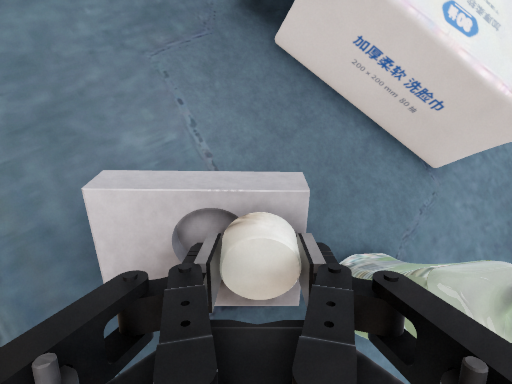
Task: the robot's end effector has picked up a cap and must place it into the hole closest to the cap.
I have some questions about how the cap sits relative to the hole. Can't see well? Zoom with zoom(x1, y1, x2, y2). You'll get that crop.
zoom(130, 74, 440, 384)
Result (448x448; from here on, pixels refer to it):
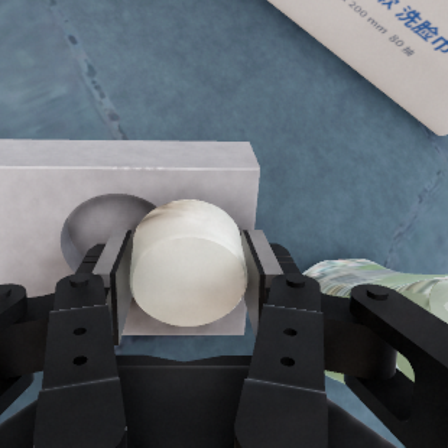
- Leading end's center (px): (187, 246)
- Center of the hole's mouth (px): (119, 245)
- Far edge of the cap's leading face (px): (182, 289)
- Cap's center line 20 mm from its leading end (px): (188, 284)
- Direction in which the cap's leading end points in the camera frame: [-0.02, -0.44, 0.90]
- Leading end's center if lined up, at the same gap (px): (118, 250)
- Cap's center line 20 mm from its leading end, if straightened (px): (188, 283)
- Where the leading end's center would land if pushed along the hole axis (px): (186, 242)

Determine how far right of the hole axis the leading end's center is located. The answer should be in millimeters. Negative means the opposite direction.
+24.2

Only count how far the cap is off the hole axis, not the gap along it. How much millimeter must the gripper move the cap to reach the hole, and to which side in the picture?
24.2 mm to the left

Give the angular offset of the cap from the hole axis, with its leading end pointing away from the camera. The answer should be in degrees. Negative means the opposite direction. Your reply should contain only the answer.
-1.3

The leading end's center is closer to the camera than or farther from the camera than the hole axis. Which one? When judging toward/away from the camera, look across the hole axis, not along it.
Closer

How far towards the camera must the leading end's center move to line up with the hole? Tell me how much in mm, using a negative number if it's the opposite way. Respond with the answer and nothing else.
-3.3
